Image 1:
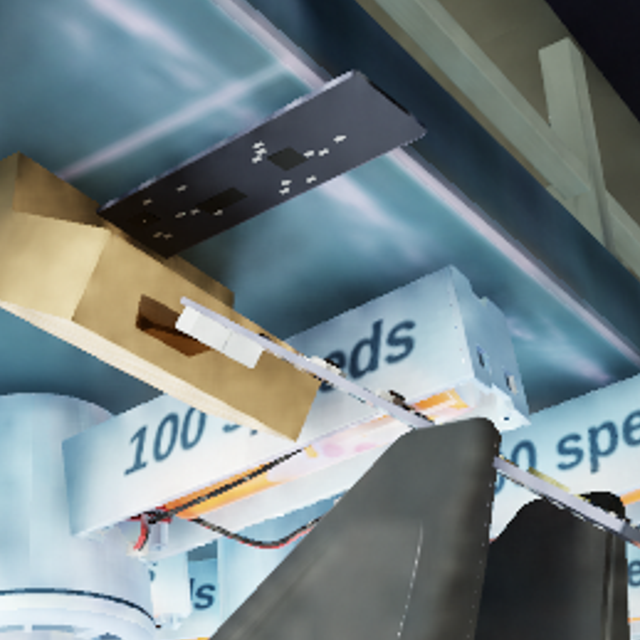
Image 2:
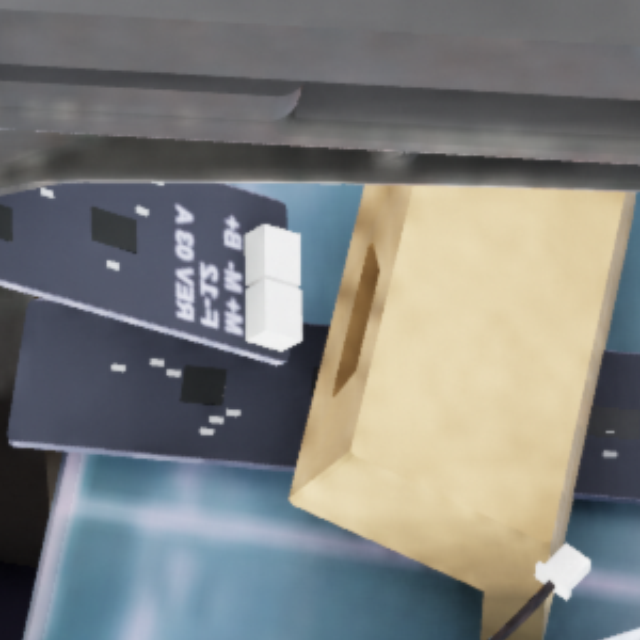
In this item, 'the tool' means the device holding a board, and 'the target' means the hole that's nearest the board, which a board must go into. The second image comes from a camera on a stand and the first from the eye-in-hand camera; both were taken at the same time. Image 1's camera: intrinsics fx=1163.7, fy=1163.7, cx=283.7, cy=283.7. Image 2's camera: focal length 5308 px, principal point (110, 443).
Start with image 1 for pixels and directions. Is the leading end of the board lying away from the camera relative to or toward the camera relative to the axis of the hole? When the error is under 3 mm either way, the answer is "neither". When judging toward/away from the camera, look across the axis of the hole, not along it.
neither

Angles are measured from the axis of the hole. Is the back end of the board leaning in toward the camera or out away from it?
toward

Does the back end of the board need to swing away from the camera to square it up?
Yes

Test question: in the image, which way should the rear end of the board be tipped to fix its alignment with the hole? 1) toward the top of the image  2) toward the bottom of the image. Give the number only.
1

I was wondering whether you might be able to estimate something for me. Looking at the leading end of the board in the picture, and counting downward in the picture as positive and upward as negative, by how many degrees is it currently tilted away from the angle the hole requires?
-7°
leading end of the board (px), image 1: (221, 335)
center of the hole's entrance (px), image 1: (178, 332)
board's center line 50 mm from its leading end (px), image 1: (402, 433)
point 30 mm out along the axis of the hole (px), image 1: (317, 369)
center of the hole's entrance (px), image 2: (360, 313)
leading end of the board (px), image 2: (295, 278)
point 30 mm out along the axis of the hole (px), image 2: (125, 203)
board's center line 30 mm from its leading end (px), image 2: (75, 212)
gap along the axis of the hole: 7.9 mm
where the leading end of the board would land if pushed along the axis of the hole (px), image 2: (356, 307)
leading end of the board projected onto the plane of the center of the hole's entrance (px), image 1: (188, 326)

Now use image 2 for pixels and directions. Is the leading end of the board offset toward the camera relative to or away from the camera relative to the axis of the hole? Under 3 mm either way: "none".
none

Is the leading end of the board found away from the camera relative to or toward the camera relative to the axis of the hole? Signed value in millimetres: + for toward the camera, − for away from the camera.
-2.3
